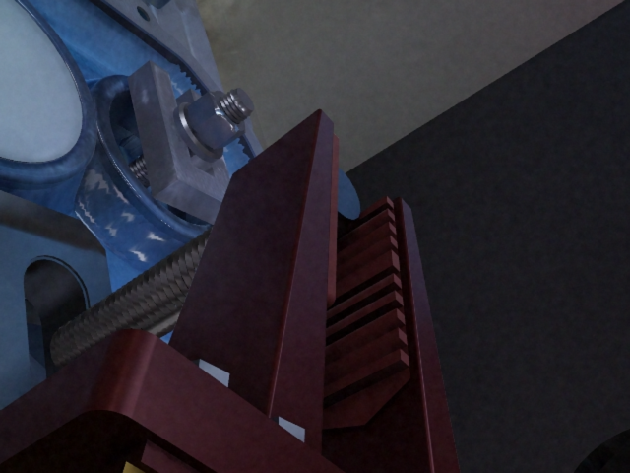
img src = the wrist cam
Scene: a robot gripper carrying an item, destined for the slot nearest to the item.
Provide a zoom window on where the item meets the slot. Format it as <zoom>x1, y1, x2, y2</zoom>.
<zoom>0, 93, 380, 473</zoom>
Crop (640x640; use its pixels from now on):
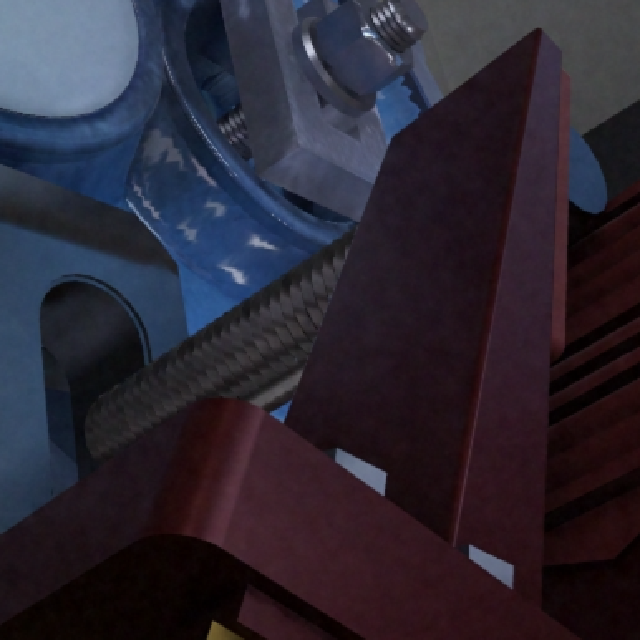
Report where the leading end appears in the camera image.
(130, 435)
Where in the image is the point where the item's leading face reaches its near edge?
(93, 459)
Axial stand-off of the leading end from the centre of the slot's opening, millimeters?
2.0 mm
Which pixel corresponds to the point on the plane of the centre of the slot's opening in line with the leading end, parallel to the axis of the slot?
(121, 441)
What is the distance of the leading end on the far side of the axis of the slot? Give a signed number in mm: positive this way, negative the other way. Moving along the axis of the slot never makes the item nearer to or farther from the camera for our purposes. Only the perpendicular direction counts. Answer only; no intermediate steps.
0.6
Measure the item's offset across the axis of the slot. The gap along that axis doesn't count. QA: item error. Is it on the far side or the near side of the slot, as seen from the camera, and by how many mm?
Far side, 0.6 mm
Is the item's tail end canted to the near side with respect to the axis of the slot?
yes
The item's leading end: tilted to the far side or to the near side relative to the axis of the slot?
far side
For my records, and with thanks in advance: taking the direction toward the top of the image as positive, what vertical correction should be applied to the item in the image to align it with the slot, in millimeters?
+3.5 mm
